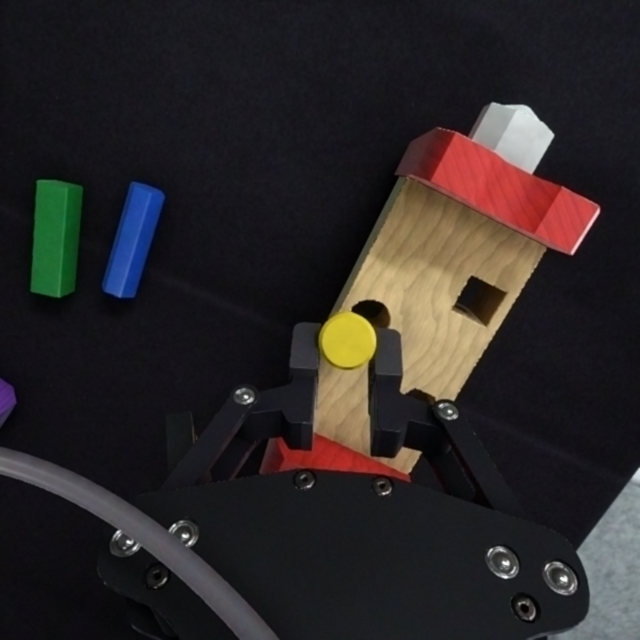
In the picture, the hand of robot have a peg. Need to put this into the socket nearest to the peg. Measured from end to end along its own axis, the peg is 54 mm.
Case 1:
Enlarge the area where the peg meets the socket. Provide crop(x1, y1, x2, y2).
crop(270, 280, 460, 470)
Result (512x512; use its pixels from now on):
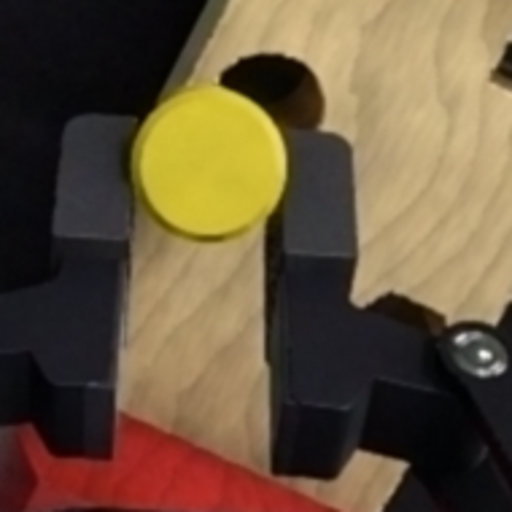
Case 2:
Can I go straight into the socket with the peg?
Not yet. Tilt the peg's back end 2° to the left and 14° further from the camera, pivoting on its leading end. Move the peg 10 mm to the right and 2 mm nearer to the camera. Then slide it straight in.
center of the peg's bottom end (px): (201, 139)
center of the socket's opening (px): (267, 107)
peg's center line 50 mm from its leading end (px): (207, 164)
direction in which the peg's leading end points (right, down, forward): [0.03, -0.03, 1.00]
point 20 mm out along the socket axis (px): (273, 149)
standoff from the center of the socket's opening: 8 mm
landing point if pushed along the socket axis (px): (201, 123)
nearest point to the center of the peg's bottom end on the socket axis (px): (269, 122)
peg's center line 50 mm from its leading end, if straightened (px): (198, 281)
